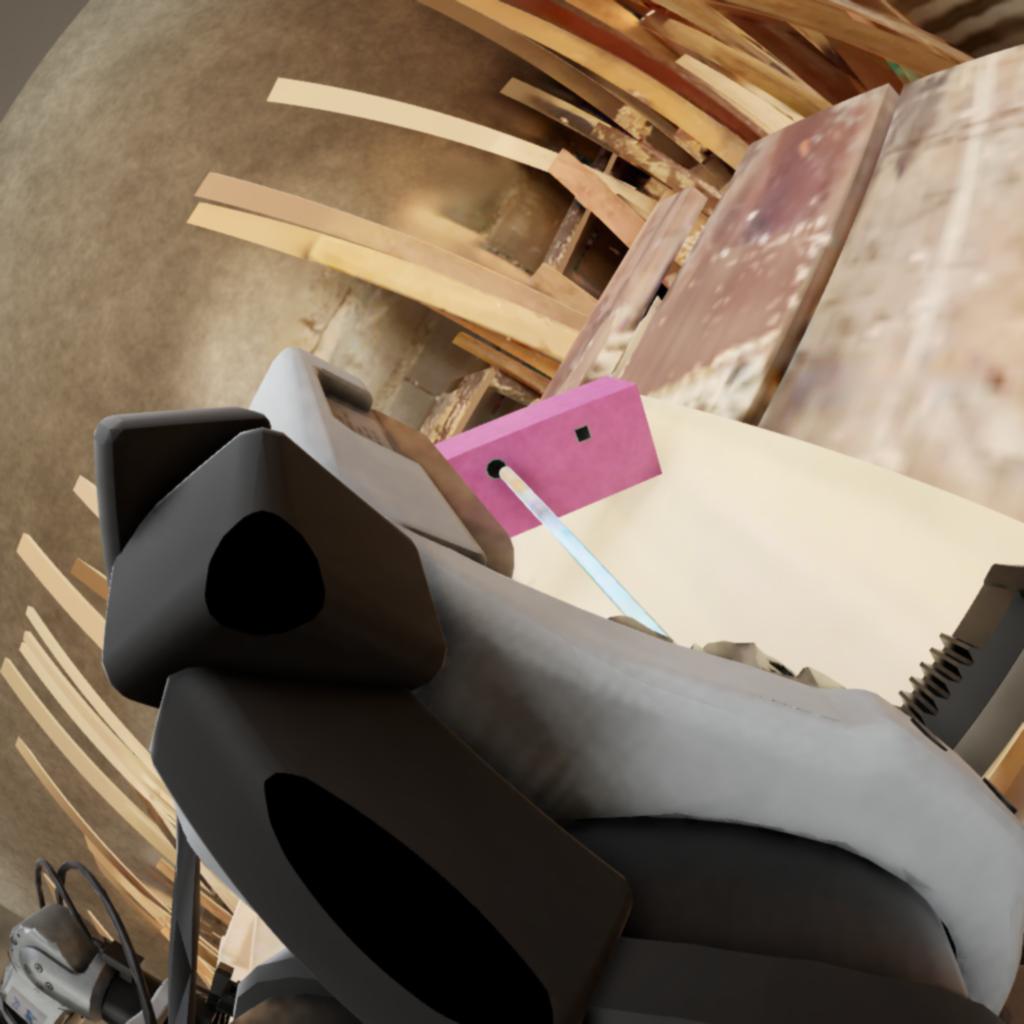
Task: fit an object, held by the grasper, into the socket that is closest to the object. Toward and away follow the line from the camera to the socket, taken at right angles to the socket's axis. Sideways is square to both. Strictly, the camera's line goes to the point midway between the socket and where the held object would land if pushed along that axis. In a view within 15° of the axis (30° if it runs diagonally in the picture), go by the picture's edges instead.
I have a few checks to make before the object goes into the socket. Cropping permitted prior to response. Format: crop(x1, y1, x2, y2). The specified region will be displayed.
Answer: crop(460, 410, 560, 510)
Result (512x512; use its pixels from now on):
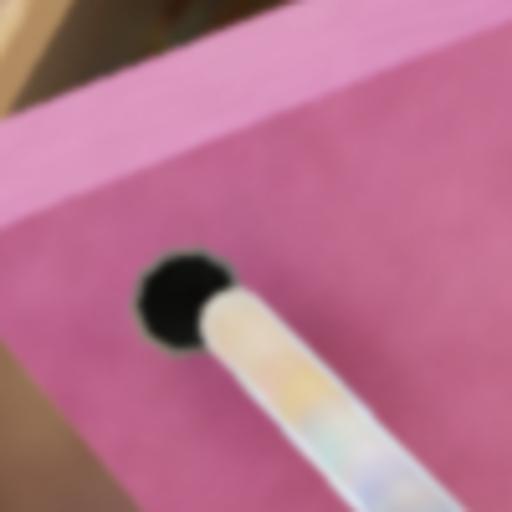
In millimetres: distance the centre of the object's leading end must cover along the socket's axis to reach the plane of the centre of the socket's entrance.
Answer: 1.5 mm
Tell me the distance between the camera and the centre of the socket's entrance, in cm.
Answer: 25.3 cm
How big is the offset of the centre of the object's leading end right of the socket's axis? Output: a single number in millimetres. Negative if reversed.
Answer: +2.6
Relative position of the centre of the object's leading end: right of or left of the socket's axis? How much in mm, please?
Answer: right, 2.6 mm
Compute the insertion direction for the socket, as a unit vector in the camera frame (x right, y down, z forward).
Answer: [-0.17, -0.32, 0.93]
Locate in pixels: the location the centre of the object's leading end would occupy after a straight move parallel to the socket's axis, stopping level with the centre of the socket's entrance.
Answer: (224, 310)
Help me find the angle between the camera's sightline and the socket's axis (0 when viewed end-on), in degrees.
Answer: 16.4 degrees
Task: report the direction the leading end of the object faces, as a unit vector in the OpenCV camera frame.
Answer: [-0.34, -0.42, 0.84]
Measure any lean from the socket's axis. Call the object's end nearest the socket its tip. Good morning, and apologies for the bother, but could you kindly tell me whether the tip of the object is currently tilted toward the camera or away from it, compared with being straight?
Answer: Toward
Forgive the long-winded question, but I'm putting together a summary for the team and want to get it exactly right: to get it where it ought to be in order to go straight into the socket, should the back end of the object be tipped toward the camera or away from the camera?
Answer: Toward
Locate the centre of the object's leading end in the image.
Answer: (226, 314)
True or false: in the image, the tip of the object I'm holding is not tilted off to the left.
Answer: False
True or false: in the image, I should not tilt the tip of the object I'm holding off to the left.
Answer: True
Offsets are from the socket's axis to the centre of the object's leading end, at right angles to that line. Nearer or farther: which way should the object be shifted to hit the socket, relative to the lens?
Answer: Nearer
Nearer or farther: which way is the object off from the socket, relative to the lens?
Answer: Farther
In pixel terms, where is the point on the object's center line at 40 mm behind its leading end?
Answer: (388, 488)
